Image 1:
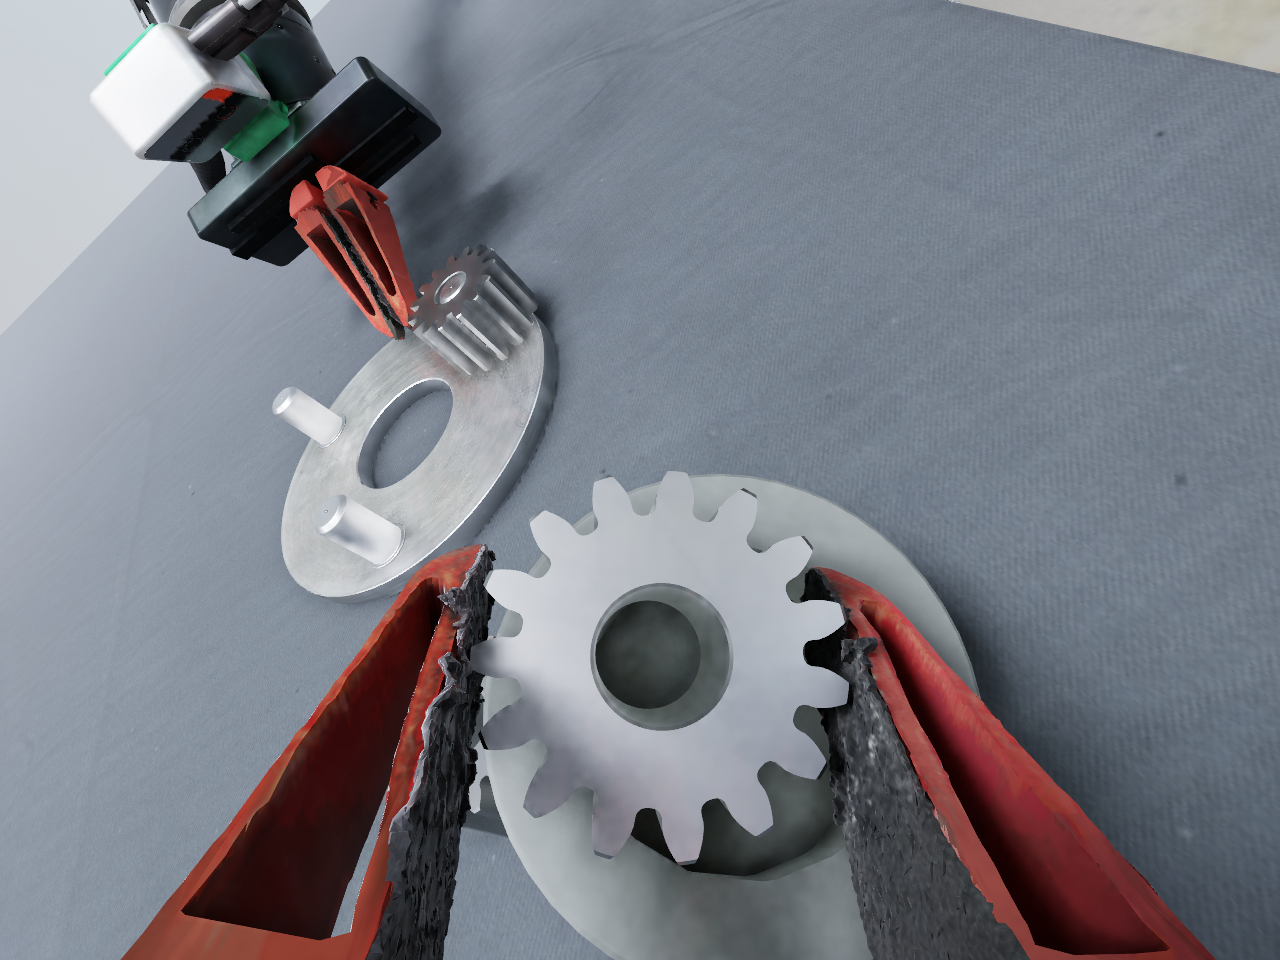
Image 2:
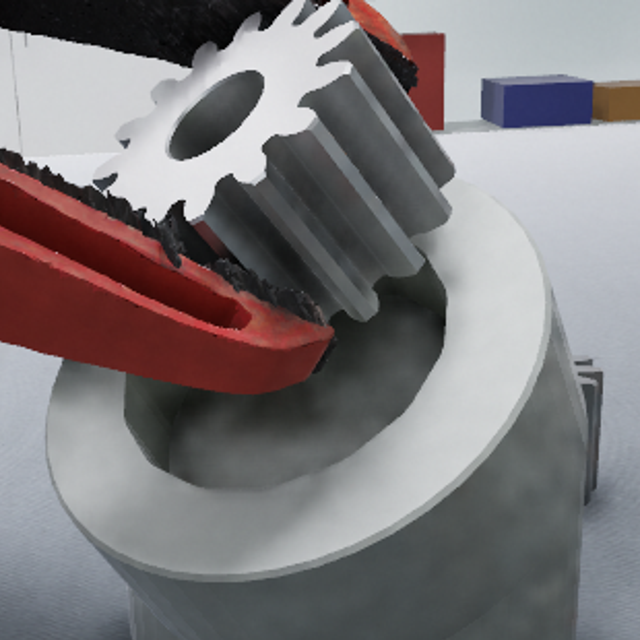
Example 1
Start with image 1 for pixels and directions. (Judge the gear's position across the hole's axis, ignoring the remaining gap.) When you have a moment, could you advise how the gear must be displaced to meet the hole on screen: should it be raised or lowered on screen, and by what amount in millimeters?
Lowered, 4.9 mm
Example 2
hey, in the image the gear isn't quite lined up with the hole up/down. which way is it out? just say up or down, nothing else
up
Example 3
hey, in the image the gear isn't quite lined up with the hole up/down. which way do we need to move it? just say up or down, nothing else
down
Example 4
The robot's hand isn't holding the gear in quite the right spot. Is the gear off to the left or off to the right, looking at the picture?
It's off to the left.
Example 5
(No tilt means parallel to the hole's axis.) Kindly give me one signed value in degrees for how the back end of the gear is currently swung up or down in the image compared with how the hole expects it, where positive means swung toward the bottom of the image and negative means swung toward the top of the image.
+13°
